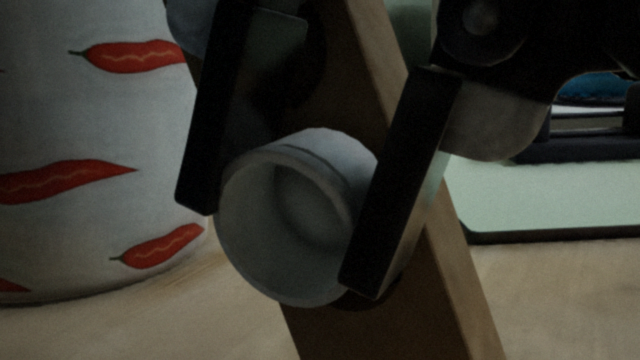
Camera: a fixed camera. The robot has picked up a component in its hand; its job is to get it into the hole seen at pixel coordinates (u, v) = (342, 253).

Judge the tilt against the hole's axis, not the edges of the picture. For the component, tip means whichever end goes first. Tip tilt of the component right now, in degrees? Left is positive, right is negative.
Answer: -4°
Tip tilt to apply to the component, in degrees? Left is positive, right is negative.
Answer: +4°
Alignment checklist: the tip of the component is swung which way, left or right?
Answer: right
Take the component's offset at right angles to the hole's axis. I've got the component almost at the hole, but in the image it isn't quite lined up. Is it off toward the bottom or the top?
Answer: top
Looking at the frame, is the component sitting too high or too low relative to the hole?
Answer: Too high
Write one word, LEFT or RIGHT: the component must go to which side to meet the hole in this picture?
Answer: LEFT
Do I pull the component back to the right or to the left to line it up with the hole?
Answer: left
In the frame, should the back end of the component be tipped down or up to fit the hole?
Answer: up
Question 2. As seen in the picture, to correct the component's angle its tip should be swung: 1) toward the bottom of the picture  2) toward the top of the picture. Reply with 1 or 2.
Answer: 1
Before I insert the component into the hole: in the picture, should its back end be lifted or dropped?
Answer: Lifted
